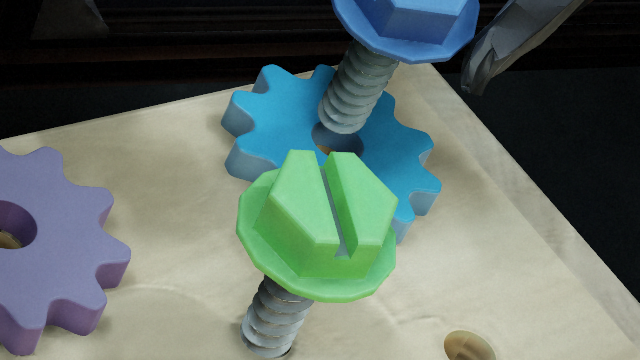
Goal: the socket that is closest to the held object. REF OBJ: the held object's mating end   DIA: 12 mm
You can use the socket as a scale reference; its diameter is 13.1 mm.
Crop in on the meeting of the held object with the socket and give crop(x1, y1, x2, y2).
crop(250, 0, 480, 230)
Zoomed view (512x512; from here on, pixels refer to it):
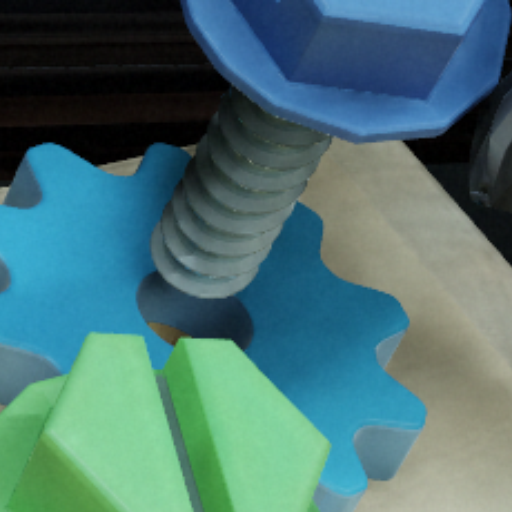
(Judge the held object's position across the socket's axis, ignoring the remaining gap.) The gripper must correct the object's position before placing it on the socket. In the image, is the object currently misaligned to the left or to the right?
To the left
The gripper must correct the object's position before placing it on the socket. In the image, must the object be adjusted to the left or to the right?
To the right
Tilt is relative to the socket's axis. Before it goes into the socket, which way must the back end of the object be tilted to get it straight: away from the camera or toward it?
The back end must be tilted 14° away from the camera.
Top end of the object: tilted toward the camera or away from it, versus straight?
Toward
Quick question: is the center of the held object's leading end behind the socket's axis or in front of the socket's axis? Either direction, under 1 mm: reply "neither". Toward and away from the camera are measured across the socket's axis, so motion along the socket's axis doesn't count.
Behind
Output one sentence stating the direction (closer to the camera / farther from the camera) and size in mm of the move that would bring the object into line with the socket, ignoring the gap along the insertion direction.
Move it 3 mm closer to the camera.
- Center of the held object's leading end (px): [194, 261]
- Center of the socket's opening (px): [195, 312]
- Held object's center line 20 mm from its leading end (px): [251, 154]
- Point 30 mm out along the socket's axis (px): [303, 106]
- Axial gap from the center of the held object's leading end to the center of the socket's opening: 4 mm
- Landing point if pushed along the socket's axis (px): [180, 286]
